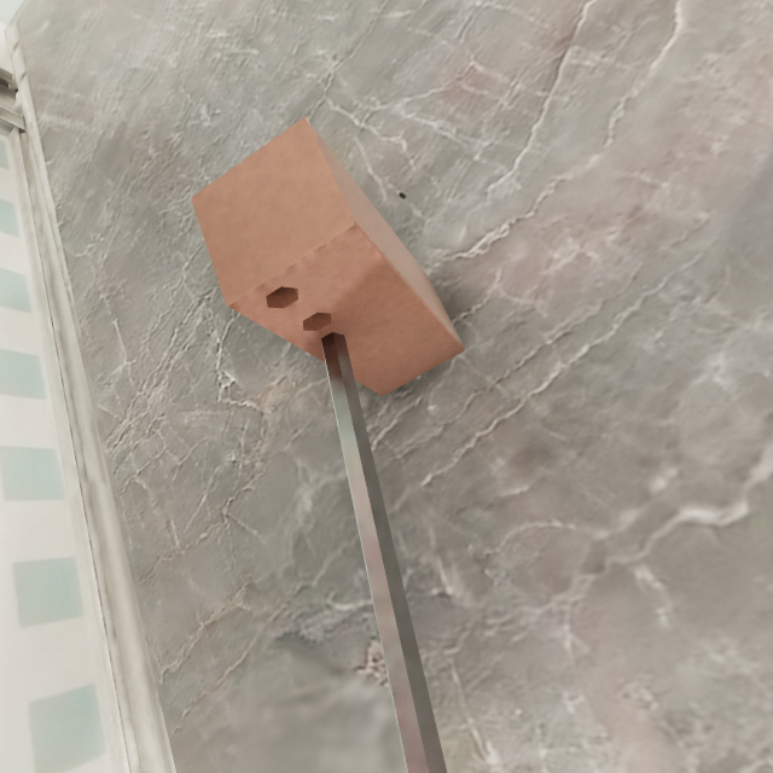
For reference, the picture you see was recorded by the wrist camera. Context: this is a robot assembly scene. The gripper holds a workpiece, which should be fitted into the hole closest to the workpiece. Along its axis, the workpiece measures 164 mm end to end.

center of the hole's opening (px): [317, 321]
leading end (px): [333, 341]
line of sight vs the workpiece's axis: 47°
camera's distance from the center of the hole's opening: 11.1 cm
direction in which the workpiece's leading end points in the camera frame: [-0.21, -0.76, 0.61]
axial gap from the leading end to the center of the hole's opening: 3.0 mm
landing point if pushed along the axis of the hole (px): [327, 328]
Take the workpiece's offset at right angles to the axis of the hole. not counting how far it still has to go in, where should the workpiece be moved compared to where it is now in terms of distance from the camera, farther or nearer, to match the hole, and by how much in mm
nearer, 3.9 mm
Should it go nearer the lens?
Yes
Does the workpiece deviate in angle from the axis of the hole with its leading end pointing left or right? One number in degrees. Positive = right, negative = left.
7
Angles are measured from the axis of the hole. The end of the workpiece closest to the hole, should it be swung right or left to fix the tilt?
It should be swung left.
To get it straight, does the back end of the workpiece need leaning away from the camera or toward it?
Away from the camera
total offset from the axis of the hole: 4.2 mm
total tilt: 17°
